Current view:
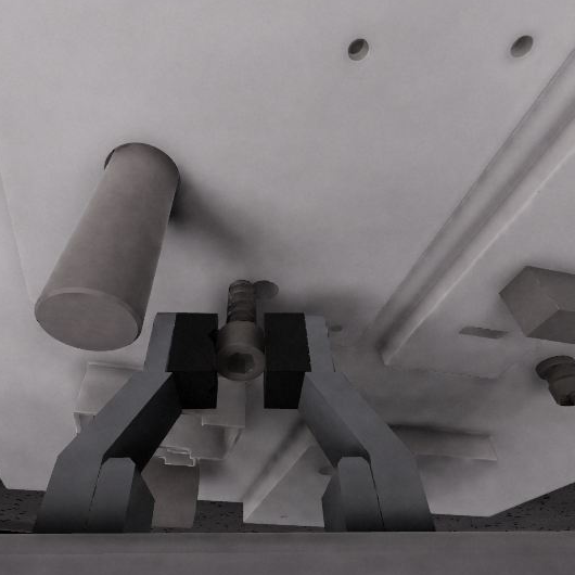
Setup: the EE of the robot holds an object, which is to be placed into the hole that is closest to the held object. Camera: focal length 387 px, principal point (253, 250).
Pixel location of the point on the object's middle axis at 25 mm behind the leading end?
(240, 352)
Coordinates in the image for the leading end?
(242, 290)
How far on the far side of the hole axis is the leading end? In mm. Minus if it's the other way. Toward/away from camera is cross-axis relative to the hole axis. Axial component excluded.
-2
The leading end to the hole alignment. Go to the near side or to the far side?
far side
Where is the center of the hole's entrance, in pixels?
(263, 290)
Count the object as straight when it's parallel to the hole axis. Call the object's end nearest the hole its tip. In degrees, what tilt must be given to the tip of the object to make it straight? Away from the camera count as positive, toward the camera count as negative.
-12°
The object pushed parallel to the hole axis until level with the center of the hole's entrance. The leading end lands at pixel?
(242, 286)
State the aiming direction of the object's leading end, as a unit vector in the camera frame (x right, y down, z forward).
[-0.01, -0.52, 0.86]
